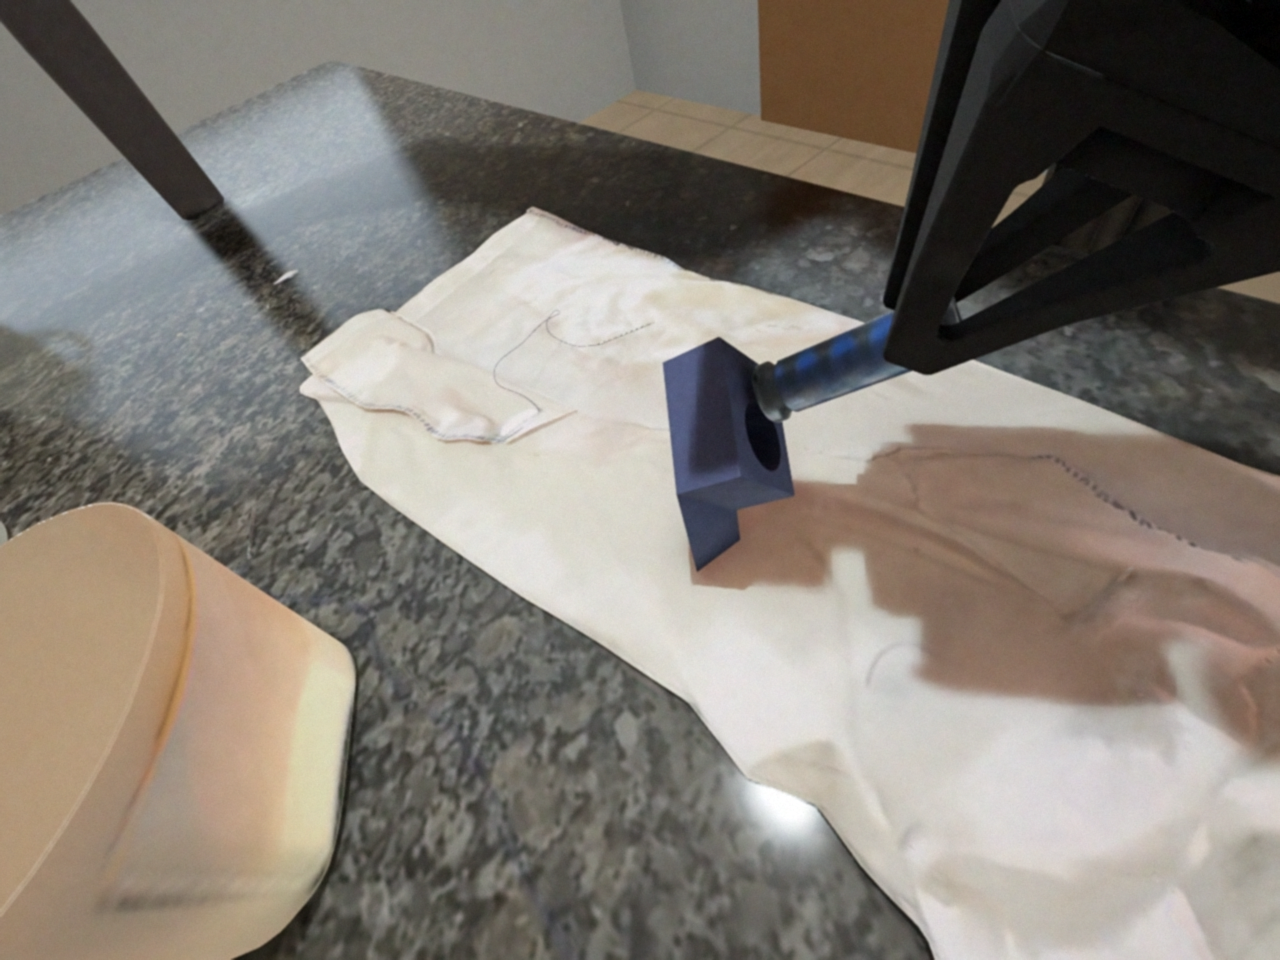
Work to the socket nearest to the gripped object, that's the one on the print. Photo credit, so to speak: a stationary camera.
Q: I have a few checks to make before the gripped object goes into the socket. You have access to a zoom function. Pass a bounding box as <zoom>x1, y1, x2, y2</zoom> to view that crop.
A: <zoom>640, 230, 1020, 610</zoom>
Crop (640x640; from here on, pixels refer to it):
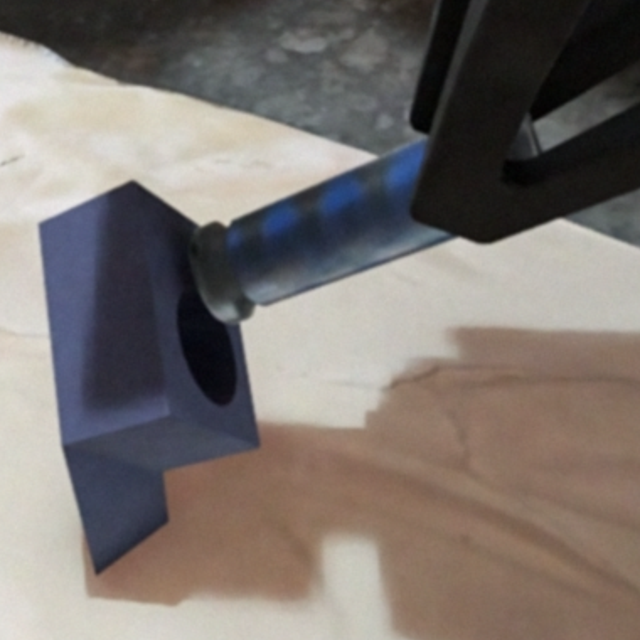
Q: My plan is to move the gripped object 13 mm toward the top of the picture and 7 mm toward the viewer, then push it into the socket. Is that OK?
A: No. That move goes the wrong way. Shift the gripped object 13 mm toward the bottom of the picture and 7 mm toward the viewer. Then slide it straight in.
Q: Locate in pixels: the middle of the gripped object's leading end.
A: [213, 277]
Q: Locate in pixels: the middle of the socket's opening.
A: [208, 346]
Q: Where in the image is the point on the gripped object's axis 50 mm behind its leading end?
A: [483, 171]
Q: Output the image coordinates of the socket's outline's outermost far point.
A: [229, 337]
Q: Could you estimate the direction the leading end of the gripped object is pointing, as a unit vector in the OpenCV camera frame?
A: [-0.76, 0.26, 0.59]
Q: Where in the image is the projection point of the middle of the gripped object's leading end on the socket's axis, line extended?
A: [221, 342]
